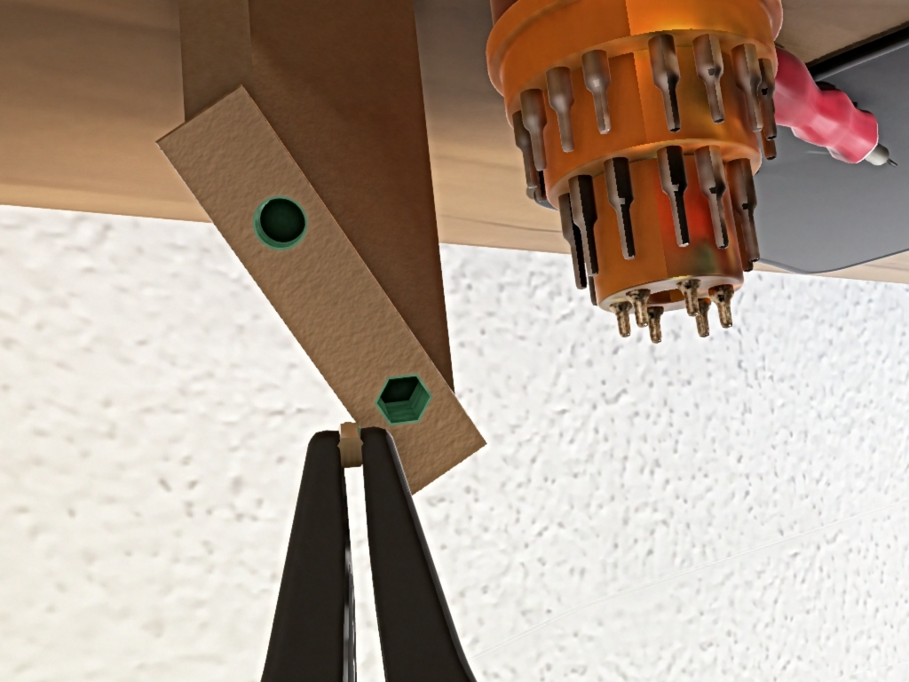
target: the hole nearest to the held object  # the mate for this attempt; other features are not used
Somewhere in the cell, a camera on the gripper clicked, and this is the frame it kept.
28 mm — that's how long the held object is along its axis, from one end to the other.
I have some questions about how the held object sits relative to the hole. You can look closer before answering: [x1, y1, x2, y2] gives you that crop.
[230, 320, 480, 570]
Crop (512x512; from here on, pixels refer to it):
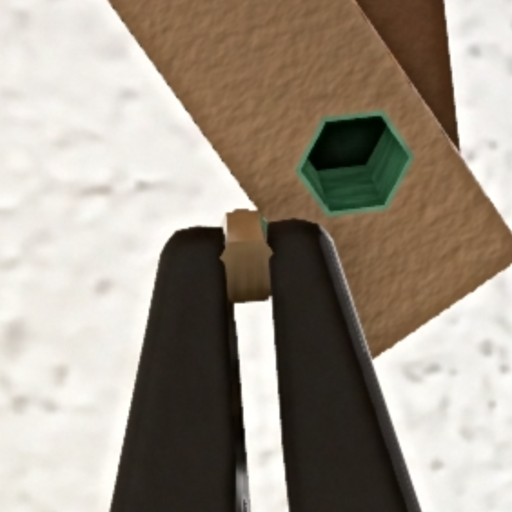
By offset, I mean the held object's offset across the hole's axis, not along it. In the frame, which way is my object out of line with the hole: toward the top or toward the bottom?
bottom
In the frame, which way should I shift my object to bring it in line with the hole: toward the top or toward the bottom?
top
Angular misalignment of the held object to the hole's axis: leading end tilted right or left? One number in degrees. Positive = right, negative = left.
1
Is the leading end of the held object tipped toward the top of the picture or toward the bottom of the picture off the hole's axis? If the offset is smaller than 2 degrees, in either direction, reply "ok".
down
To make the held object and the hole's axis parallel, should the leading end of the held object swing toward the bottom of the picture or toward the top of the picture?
up
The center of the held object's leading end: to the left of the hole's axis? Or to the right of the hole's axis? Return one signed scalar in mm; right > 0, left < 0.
-8
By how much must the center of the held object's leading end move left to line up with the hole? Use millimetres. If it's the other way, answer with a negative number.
-8
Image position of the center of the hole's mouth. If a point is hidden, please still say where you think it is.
[355, 163]
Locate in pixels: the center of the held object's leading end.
[241, 219]
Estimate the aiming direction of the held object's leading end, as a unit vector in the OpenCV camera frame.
[-0.12, -0.02, 0.99]
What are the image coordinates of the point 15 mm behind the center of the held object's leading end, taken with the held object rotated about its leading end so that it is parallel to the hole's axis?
[249, 274]
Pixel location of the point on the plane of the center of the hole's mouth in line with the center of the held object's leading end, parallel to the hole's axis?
[239, 203]
